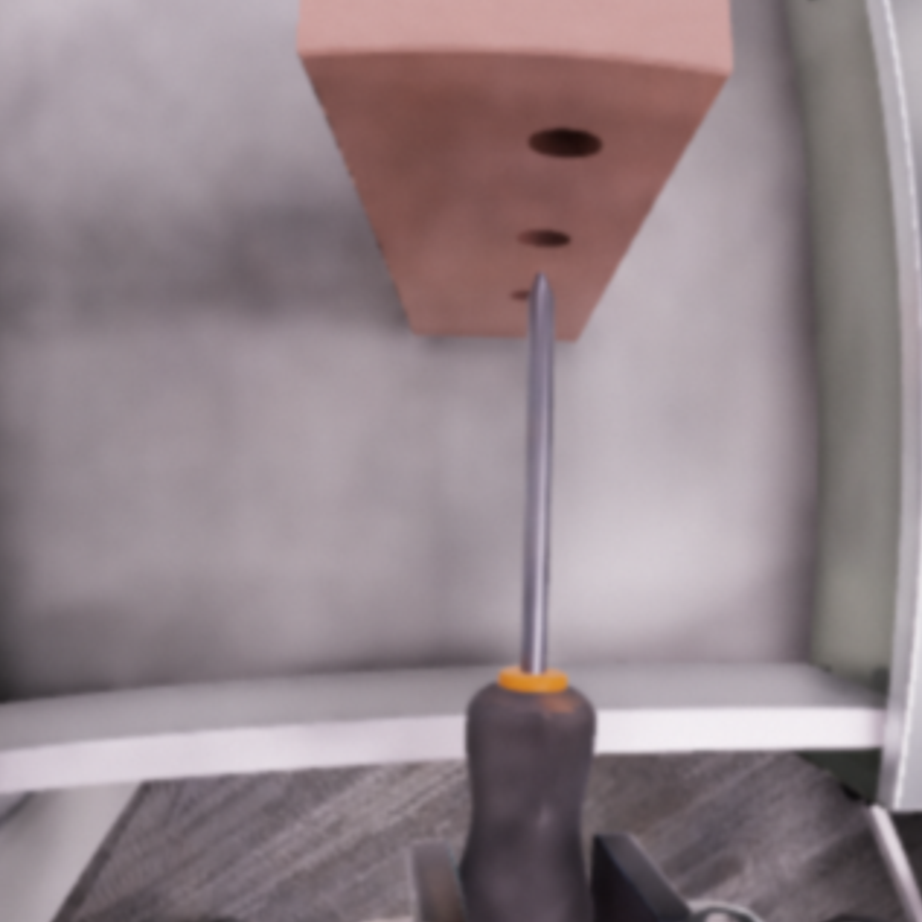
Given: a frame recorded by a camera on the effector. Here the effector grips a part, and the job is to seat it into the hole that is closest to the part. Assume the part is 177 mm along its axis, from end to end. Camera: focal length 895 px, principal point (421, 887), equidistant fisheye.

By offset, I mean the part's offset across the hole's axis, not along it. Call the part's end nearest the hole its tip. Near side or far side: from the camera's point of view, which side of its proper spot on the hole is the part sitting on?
Near side
